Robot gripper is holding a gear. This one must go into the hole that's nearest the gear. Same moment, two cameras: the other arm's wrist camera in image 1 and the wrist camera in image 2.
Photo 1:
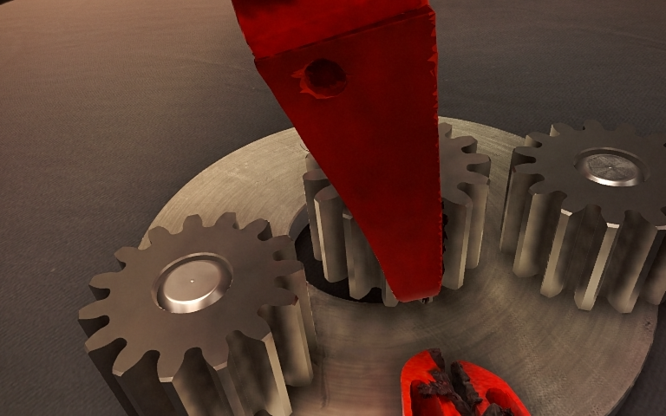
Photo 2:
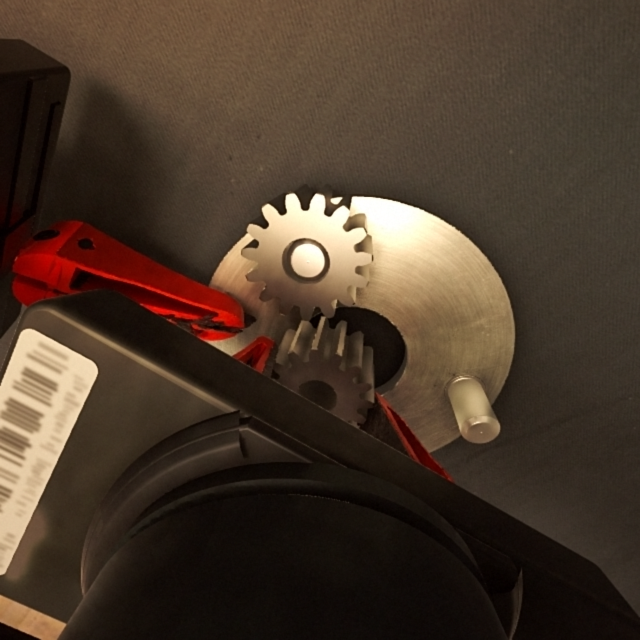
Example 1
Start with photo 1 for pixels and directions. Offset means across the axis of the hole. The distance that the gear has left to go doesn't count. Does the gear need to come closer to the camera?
No.
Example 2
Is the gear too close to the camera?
Yes.
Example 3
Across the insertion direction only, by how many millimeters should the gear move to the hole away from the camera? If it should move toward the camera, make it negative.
+9 mm
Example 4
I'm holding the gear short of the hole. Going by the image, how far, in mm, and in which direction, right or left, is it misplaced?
5 mm, right
